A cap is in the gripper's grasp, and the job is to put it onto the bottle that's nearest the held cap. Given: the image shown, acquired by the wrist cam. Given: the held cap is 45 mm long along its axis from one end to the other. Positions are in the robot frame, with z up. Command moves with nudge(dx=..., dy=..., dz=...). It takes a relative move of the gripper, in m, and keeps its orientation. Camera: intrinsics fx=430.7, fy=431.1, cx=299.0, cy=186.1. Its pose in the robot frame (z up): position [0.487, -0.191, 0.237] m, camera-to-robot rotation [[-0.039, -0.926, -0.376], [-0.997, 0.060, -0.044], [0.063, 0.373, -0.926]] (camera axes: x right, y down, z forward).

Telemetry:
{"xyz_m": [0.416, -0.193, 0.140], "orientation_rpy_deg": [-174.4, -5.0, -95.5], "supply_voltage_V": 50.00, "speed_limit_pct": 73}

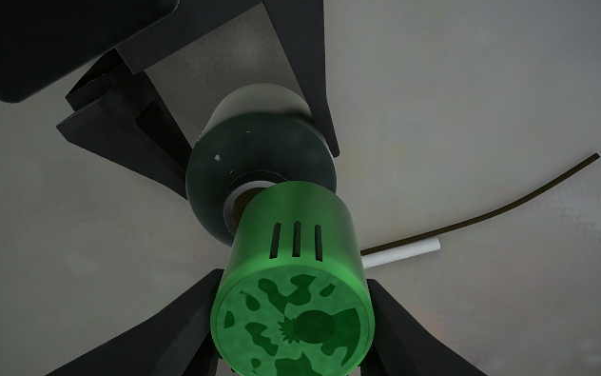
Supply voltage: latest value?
50.00 V
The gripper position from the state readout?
[0.416, -0.193, 0.140]
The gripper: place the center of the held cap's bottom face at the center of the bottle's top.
nudge(dx=0.001, dy=0.012, dz=-0.012)
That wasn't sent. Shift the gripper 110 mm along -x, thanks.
nudge(dx=-0.110, dy=0.000, dz=0.000)
